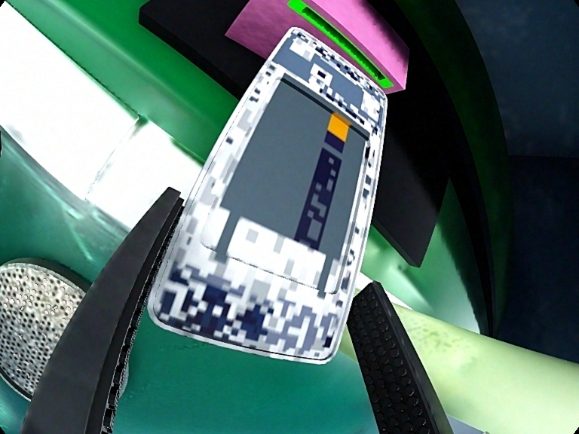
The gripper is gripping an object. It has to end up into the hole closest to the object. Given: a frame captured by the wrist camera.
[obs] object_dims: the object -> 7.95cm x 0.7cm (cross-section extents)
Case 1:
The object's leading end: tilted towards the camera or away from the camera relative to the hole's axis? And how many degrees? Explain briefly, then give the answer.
If it were straight, the object would be seen about 47° from end-on
It's seen about 33° from end-on
Its rear end leans 47 - 33 = 14° towards the camera, so its leading end points away from the camera
Answer: Away, 14°
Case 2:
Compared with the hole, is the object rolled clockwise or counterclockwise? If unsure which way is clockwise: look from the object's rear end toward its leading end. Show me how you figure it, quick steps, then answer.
Across its leading end, its midline runs from [295, 30] to [381, 94]
Matched to the hole, that would run from [301, 24] to [375, 97]
So it's rolled about 10° counterclockwise
Answer: Counterclockwise
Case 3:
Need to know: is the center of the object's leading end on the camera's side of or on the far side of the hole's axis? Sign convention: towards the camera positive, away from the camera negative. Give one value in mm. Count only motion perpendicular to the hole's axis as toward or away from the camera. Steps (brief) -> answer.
Leading end at [342, 61], hole at [347, 45]
Gap along the axis ≈ 20.0 mm
Pushed straight in, it lands at [348, 43]
Its miss has a component of 2.4 px towards the camera
Scale that way ≈ 0.97 px/mm
Offset = 2.4 / 0.97 = 2.5 mm
Answer: 2.5
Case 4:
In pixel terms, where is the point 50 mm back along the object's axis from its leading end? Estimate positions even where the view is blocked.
[326, 111]
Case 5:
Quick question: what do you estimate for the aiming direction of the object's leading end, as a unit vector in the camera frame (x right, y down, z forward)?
[0.30, -0.90, 0.32]
